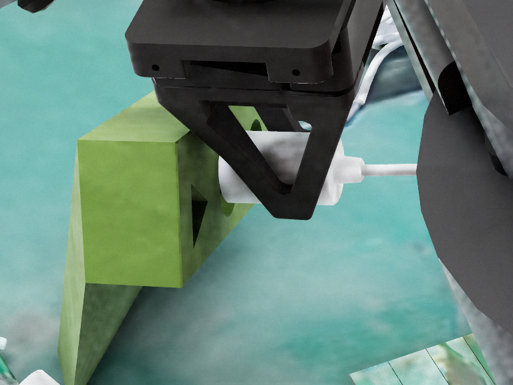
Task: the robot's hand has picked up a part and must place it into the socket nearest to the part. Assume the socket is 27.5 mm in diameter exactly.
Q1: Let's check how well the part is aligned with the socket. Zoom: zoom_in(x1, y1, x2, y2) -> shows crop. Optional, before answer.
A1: zoom_in(190, 0, 460, 270)
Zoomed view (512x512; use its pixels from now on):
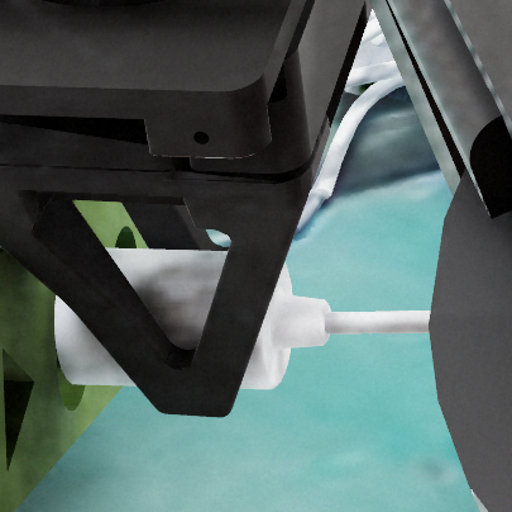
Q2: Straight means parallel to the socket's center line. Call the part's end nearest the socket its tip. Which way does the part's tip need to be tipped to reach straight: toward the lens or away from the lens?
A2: Toward the lens, by 4°.
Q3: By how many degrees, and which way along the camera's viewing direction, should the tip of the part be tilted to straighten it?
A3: 4° toward the camera
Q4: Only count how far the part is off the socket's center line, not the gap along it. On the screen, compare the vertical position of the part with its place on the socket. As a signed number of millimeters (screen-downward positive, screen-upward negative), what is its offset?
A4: -5.1 mm
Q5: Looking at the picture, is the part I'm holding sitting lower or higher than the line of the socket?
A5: higher
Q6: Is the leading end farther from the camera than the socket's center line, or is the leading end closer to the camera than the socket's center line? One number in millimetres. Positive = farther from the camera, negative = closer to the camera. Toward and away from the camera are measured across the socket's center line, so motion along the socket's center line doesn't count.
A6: -7.0
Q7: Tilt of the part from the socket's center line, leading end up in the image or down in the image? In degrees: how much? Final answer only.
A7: 0 deg
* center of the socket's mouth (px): [74, 341]
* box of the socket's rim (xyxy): [56, 272, 91, 411]
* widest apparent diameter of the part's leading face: 137 px
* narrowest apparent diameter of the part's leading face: 44 px
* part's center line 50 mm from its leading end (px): [324, 322]
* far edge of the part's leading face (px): [97, 316]
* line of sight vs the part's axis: 71 deg
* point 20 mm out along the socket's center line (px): [172, 345]
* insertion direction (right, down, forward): [-0.97, -0.04, 0.23]
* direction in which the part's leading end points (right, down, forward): [-0.95, -0.03, 0.30]
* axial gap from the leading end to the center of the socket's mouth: 2.1 mm
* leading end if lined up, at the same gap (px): [84, 342]
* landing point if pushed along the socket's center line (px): [66, 315]
